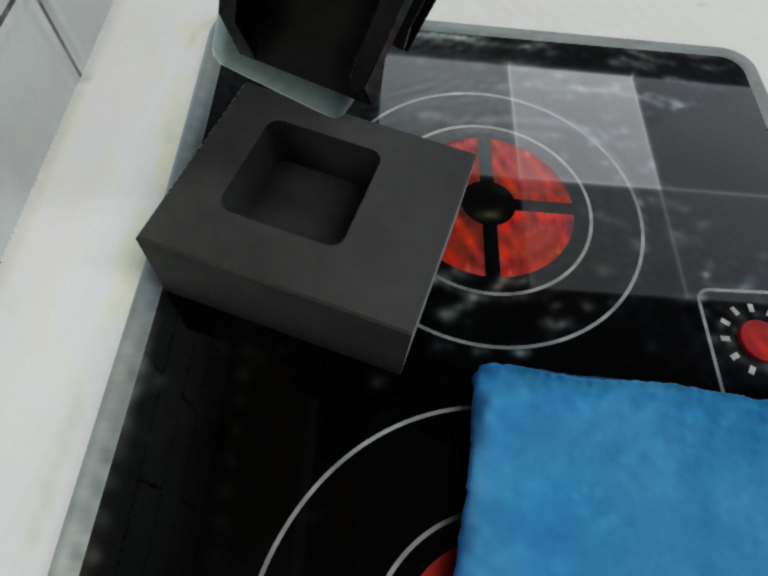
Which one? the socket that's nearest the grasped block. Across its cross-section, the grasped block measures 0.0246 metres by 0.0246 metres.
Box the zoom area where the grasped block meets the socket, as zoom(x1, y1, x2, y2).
zoom(120, 0, 450, 330)
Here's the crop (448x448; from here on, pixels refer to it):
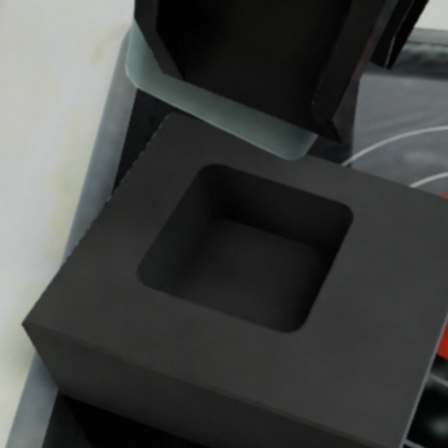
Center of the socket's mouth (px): (248, 242)
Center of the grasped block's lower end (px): (241, 94)
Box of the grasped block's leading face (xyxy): [117, 27, 343, 172]
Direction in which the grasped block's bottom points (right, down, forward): [-0.36, 0.64, 0.68]
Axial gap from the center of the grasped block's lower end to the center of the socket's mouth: 31.5 mm
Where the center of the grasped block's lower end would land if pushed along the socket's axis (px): (252, 244)
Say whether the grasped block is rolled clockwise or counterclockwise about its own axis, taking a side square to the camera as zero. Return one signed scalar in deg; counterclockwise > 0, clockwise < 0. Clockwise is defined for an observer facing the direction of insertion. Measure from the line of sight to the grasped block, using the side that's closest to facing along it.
-13
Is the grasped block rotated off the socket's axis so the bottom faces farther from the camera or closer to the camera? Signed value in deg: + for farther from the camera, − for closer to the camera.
-12
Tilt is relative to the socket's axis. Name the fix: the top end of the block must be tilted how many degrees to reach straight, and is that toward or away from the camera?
12 degrees toward the camera
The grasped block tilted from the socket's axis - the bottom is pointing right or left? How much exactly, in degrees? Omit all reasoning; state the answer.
Left, 18°
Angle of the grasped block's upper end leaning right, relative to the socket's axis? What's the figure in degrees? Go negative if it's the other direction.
+18
